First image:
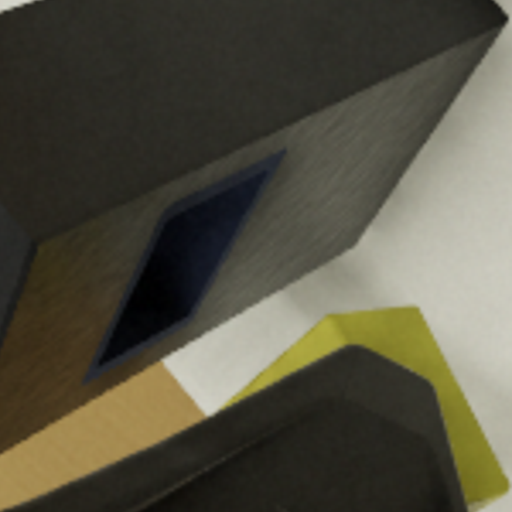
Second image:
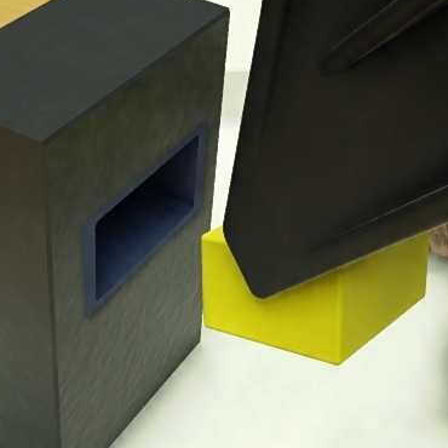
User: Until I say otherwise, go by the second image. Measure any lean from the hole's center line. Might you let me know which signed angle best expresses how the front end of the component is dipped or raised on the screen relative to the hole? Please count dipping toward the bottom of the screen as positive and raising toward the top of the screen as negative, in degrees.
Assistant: +8°
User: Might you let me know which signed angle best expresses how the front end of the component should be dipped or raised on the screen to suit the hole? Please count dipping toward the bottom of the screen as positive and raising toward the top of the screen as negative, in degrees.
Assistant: -8°
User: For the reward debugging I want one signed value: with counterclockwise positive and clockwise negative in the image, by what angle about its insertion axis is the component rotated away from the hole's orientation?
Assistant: -13°
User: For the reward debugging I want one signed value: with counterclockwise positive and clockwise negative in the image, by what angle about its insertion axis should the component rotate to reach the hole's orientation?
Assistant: 13°
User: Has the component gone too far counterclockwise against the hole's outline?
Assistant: No
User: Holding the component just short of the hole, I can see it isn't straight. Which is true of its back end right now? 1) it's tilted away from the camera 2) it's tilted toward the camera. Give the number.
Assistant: 2
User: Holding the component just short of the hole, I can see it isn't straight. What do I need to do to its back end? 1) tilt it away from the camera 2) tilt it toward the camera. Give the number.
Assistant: 1
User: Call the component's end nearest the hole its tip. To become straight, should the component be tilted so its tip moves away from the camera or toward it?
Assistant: It should be tilted so its tip moves toward the camera.
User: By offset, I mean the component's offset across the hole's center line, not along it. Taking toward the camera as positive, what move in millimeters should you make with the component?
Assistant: 3 mm
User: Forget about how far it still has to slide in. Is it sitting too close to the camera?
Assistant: No
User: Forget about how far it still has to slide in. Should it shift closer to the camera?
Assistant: Yes
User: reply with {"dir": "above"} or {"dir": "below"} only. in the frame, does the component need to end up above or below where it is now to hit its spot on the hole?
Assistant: {"dir": "below"}
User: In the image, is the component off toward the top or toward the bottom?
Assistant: Top
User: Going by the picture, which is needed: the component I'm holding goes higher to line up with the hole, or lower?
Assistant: lower
